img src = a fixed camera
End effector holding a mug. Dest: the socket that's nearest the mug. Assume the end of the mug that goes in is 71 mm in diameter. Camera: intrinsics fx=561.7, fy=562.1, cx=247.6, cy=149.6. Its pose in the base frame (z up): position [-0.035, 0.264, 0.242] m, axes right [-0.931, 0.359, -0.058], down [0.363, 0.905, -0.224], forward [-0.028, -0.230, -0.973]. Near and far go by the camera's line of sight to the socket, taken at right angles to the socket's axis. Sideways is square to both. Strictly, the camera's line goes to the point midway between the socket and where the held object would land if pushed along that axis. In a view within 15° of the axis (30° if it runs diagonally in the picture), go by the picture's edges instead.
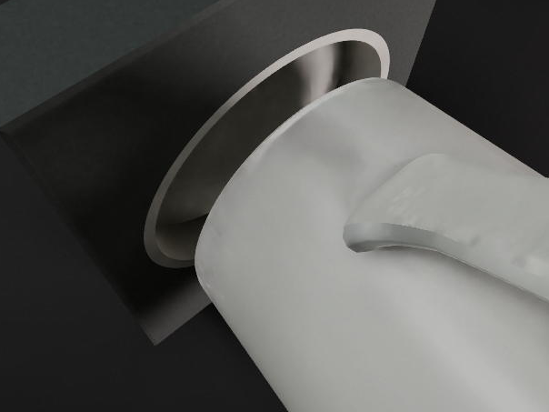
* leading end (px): (302, 188)
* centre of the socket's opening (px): (276, 160)
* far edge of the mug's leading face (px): (332, 218)
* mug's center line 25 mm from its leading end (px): (374, 258)
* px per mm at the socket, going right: 3.9
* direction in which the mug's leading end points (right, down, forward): [-0.62, -0.62, 0.48]
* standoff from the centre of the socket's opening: 0.009 m
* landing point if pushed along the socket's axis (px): (279, 164)
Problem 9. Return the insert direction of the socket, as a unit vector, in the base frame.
[0.33, -0.92, -0.22]
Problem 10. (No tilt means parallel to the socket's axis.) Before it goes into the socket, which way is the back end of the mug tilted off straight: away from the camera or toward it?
The back end is tilted 4° toward the camera.
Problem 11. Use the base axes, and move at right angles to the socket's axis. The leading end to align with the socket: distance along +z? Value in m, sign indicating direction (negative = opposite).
0.003
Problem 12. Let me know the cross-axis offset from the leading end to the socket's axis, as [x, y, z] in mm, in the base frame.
[0.6, -0.6, 3.3]
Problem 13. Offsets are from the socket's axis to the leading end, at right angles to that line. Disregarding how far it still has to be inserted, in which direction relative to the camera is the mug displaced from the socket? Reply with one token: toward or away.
away
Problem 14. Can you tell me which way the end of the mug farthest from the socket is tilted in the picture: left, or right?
Right
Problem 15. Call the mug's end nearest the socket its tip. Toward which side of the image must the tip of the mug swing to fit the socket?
Right
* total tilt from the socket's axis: 5 deg
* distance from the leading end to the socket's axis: 0.003 m
